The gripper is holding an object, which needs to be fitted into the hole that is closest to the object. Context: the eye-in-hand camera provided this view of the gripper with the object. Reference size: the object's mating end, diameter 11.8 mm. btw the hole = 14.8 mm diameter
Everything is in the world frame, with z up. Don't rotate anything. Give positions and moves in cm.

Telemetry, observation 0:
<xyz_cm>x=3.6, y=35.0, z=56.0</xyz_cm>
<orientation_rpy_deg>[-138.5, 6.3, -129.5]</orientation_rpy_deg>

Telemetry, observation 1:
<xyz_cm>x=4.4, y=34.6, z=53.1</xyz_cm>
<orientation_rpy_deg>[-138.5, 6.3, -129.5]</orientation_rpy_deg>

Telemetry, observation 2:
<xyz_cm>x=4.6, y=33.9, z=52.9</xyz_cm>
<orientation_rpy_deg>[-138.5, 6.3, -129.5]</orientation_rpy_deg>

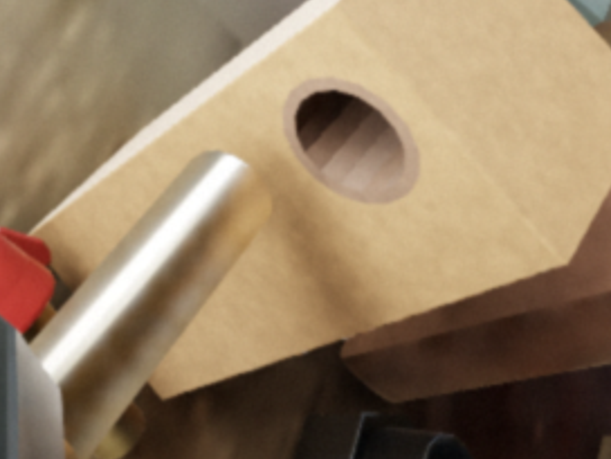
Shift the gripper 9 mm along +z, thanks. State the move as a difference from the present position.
x=0.0, y=0.0, z=0.9
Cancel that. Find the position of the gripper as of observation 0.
x=3.6, y=35.0, z=56.0
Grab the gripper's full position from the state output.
x=4.6, y=33.9, z=52.9
